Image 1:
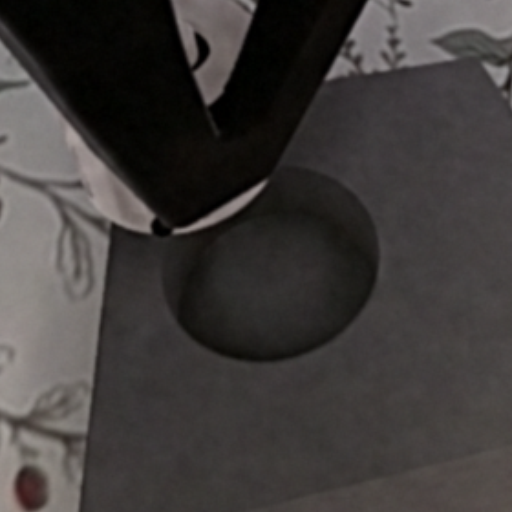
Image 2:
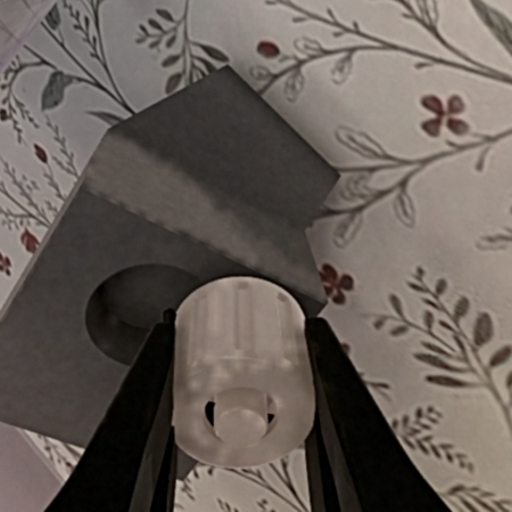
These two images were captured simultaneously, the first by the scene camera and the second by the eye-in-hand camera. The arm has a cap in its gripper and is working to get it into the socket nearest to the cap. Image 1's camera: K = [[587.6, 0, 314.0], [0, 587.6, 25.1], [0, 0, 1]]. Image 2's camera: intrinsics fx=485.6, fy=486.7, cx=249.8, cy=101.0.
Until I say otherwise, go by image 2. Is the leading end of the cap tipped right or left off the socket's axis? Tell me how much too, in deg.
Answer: 3° right
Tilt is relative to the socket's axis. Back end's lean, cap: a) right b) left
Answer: b
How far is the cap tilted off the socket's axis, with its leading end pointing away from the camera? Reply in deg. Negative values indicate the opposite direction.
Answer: 1
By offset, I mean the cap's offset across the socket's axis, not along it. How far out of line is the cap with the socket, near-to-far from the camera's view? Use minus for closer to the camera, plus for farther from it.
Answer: -1 mm
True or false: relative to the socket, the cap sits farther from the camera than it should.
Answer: False
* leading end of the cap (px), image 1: (183, 147)
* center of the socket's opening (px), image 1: (270, 249)
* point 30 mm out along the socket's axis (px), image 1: (244, 77)
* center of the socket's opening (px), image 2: (153, 318)
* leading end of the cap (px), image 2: (239, 332)
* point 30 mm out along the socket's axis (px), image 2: (135, 459)
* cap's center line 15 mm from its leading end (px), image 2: (240, 396)
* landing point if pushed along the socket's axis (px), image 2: (237, 311)
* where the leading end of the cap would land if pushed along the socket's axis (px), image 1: (190, 175)
